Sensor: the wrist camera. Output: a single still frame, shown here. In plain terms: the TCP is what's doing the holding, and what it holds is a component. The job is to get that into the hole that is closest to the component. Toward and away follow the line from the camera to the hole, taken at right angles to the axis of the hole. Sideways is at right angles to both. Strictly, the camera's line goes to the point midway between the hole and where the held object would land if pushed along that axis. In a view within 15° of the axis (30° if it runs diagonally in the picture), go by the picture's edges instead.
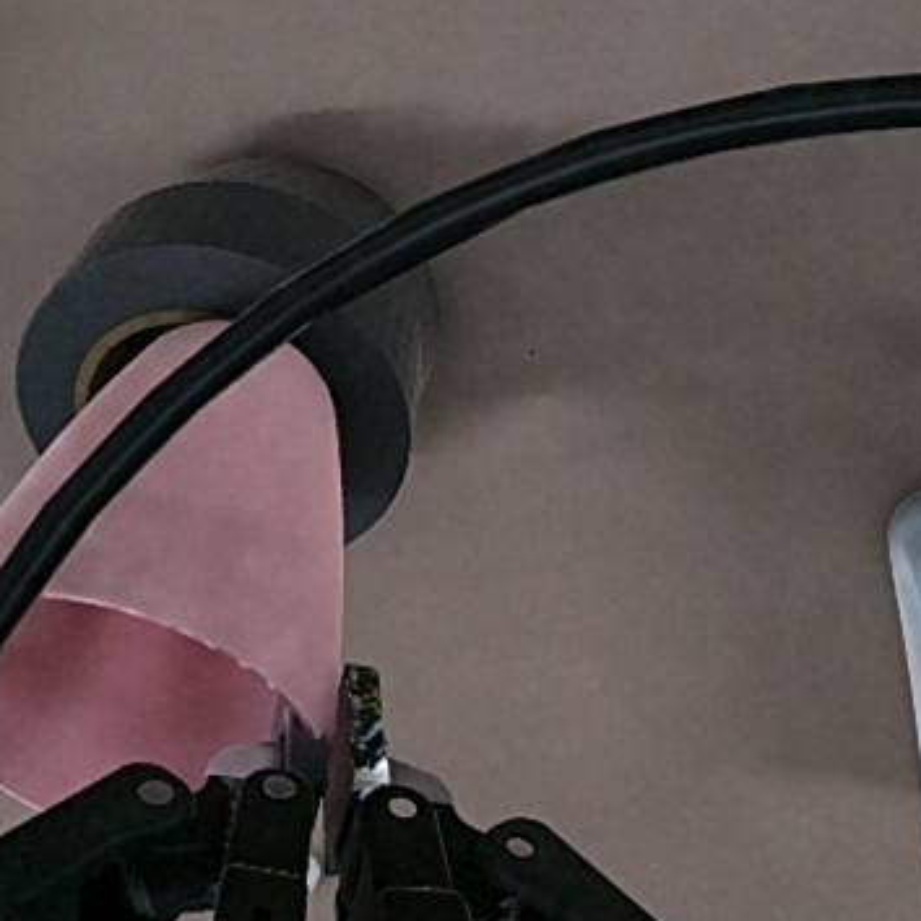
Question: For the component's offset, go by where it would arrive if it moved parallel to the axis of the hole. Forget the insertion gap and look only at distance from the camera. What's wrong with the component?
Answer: Too close to the camera.

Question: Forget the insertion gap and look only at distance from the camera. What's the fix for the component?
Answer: Move it away from the camera.

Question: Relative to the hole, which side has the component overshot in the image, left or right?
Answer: Right

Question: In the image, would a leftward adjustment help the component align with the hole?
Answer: Yes

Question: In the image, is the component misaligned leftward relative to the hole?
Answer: No
